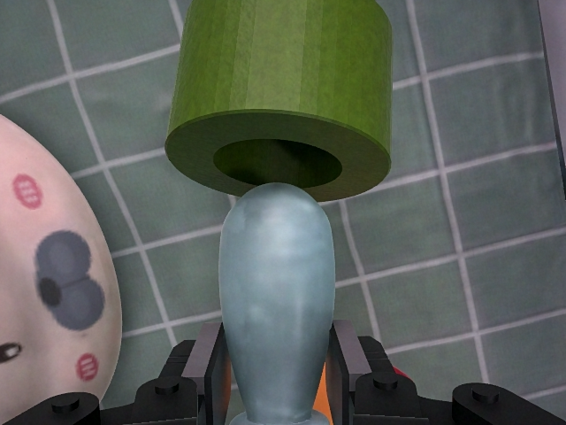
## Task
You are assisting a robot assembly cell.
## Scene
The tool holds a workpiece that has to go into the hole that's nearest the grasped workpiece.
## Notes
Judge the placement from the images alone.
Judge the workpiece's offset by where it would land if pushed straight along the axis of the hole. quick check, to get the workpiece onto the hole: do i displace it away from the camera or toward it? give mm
toward the camera, 2 mm
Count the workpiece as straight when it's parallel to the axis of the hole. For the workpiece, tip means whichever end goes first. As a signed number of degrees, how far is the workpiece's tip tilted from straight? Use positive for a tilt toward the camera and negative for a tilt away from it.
+12°
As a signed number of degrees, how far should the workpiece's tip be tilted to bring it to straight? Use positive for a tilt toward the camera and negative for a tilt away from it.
-12°
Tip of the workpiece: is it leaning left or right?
Left.
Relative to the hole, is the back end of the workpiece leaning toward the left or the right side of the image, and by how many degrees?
Toward the right side, 6 degrees
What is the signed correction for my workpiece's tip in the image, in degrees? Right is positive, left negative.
6°
